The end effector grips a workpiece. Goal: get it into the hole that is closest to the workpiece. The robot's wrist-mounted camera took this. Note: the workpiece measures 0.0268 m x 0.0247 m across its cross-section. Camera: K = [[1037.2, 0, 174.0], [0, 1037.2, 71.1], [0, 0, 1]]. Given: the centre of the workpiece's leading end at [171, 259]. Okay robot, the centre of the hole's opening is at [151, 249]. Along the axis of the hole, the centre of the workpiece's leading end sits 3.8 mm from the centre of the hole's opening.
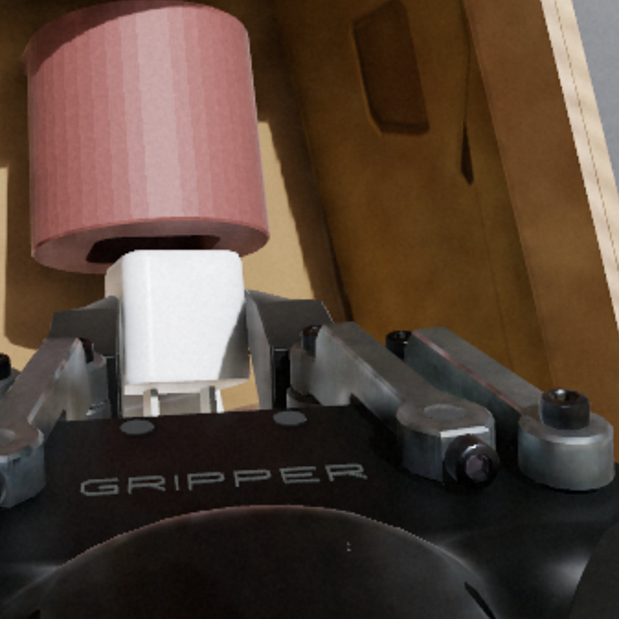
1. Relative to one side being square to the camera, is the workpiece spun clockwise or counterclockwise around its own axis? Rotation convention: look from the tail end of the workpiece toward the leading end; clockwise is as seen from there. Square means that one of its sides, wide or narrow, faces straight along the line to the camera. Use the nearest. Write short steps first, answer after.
Across its leading end, its midline runs from [113, 259] to [227, 259]
Square to the camera, that would run from [112, 262] to [230, 255]
So it's rolled about 17° clockwise
=> Clockwise
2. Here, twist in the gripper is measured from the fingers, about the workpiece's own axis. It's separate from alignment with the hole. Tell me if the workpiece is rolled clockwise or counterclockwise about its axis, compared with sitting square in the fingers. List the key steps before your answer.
Across its leading end, its midline runs from [113, 259] to [227, 259]
Square in the fingers, that would run from [112, 262] to [230, 255]
So it's rolled about 15° clockwise
=> Clockwise
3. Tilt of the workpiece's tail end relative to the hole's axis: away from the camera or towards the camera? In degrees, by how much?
Away, 1°
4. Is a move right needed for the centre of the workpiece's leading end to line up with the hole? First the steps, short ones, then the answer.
Leading end at [171, 259], hole at [151, 249]
Gap along the axis ≈ 3.8 mm
Pushed straight in, it lands at [170, 242]
Its miss has a component of 19.2 px right
Scale that way ≈ 4.44 px/mm
Offset = 19.2 / 4.44 = 4.3 mm
=> No
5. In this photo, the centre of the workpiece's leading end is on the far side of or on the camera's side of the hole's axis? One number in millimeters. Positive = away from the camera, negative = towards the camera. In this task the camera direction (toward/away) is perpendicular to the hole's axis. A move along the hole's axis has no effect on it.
-6.3
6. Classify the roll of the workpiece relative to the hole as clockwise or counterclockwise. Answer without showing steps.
Clockwise
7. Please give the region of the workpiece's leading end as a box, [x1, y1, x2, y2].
[106, 247, 238, 269]
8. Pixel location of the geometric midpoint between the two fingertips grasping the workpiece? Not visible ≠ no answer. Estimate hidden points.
[181, 302]
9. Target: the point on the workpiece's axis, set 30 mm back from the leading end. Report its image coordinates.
[179, 400]
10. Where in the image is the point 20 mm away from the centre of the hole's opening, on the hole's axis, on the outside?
[157, 339]
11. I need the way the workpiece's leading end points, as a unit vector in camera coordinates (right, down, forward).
[-0.06, -0.93, 0.37]
